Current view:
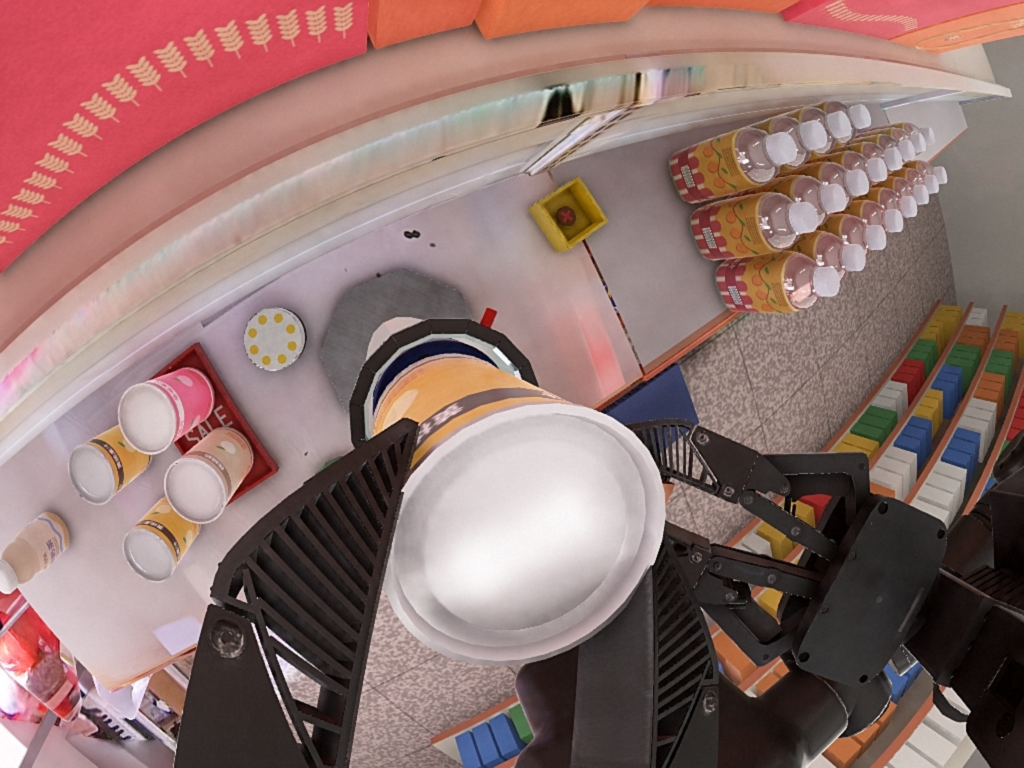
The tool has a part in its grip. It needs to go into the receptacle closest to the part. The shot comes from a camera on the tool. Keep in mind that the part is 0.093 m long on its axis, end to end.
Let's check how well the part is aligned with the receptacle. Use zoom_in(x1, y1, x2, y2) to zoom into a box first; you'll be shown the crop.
zoom_in(290, 230, 680, 620)
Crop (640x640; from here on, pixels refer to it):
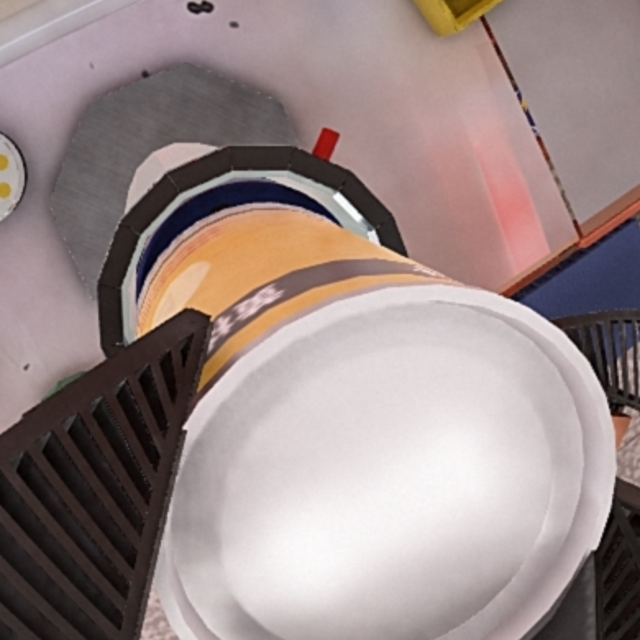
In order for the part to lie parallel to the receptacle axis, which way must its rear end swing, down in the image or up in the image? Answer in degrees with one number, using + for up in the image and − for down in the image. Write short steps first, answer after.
Leading end at (264, 332)
50 mm back along its center line: (317, 408)
If it were straight, that would be at (314, 408)
The difference has a component of 0.8 px down in the image
At about 5.36 px/mm, that's 0.8 / 5.36 = 0.1 mm
Its rear end leans asin(0.1 / 50) = 0° that way
So: 0
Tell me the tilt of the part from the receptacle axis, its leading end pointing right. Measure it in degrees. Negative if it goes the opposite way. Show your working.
Leading end at (264, 332)
50 mm back along its center line: (317, 408)
If it were straight, that would be at (314, 408)
The difference has a component of 3.5 px right
At about 5.67 px/mm, that's 3.5 / 5.67 = 0.6 mm
Its rear end leans asin(0.6 / 50) = 1° that way, so its leading end points left
So: -1
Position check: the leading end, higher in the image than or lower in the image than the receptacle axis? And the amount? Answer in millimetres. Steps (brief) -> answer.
Leading end at (264, 332), receptacle at (262, 309)
Gap along the axis ≈ 3.5 mm
Pushed straight in, it lands at (261, 328)
Its miss has a component of 19.2 px down in the image
Scale that way ≈ 4.05 px/mm
Offset = 19.2 / 4.05 = 4.7 mm
So: Lower, 4.7 mm
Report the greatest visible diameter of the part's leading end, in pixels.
256 px
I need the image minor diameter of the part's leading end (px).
242 px
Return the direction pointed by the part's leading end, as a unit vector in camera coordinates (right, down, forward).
[-0.31, -0.16, 0.94]
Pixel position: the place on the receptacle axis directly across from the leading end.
(264, 312)
